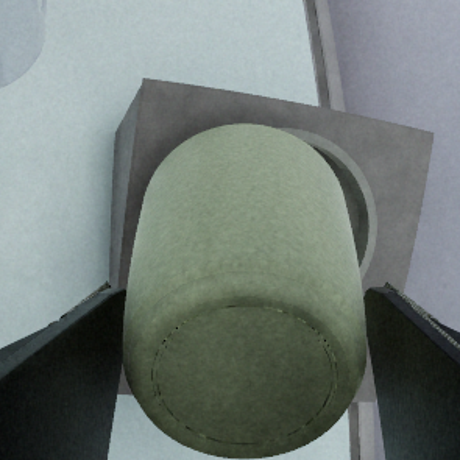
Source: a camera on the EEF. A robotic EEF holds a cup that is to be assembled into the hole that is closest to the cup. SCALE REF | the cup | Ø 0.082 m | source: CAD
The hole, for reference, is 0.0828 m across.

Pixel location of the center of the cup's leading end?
(244, 225)

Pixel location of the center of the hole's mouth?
(281, 234)

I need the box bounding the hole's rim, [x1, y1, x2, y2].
[185, 138, 368, 325]

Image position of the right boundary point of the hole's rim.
(368, 231)

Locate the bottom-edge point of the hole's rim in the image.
(279, 324)

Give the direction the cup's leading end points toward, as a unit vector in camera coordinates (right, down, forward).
[0.02, -0.42, 0.91]

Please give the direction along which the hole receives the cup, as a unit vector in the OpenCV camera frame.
[-0.19, -0.23, 0.96]

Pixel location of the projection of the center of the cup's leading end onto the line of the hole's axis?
(289, 240)

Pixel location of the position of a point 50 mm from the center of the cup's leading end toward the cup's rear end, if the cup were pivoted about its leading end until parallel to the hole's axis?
(278, 256)

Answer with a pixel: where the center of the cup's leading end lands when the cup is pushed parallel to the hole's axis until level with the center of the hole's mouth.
(238, 220)

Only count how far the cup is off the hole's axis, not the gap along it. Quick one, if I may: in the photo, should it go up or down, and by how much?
Down, 6.8 mm

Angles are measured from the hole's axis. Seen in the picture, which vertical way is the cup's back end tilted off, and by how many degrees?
Down, 11.3°

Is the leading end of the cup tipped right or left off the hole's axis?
Right

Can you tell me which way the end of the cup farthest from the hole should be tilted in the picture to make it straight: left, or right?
Right
